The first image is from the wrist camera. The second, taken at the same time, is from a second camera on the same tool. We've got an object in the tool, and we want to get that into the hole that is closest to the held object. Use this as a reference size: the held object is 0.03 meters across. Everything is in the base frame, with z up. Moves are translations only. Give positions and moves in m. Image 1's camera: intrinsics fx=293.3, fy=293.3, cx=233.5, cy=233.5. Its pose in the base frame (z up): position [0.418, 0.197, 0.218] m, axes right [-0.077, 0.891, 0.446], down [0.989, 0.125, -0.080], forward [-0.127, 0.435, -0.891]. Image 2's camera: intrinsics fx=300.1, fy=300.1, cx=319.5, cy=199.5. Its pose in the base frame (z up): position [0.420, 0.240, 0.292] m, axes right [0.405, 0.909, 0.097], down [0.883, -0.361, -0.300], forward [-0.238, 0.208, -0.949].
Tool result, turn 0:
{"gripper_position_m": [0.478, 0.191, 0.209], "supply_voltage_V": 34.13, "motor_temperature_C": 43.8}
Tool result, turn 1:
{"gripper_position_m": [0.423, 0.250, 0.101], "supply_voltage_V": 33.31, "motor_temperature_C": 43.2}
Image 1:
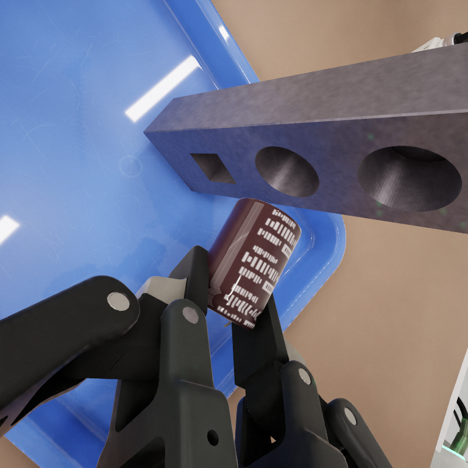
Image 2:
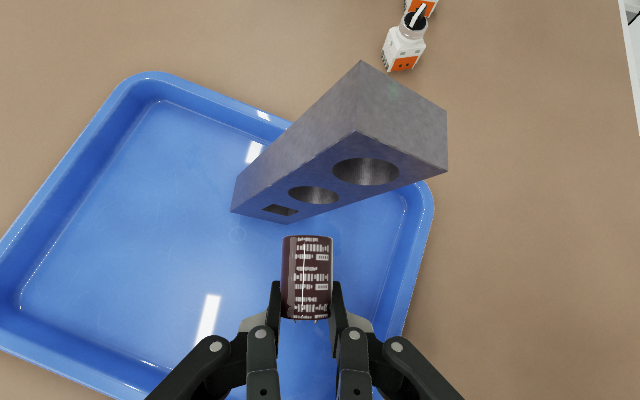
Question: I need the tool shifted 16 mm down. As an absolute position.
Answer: [0.423, 0.250, 0.085]

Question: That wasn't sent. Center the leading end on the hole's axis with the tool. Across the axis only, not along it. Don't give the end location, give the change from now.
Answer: [0.001, 0.001, -0.013]
